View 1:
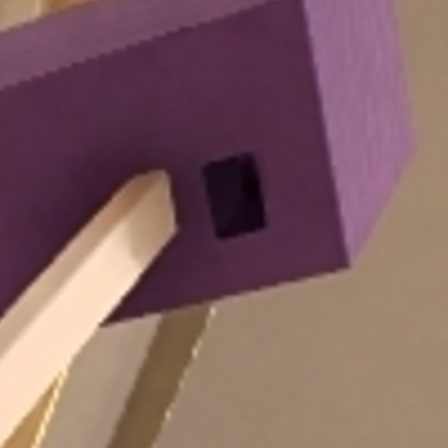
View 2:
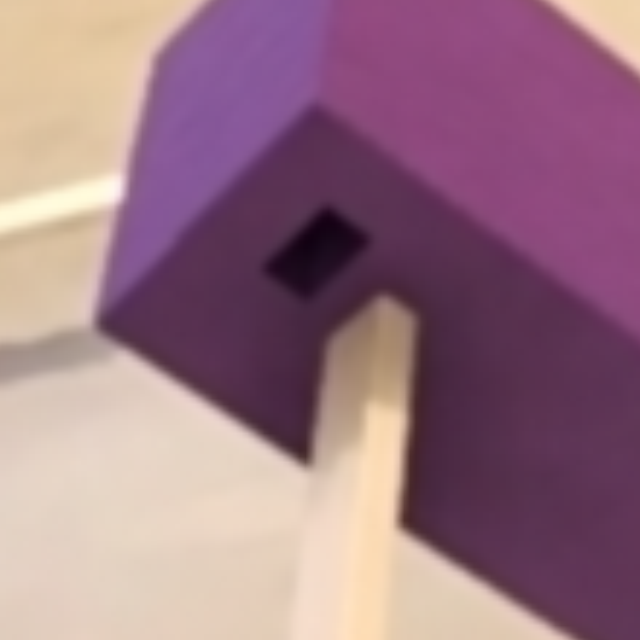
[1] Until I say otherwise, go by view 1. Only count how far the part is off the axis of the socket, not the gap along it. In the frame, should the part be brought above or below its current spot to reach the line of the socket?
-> Above

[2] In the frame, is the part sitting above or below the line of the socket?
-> Below

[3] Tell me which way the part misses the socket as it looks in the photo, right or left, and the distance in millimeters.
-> Left, 6 millimeters
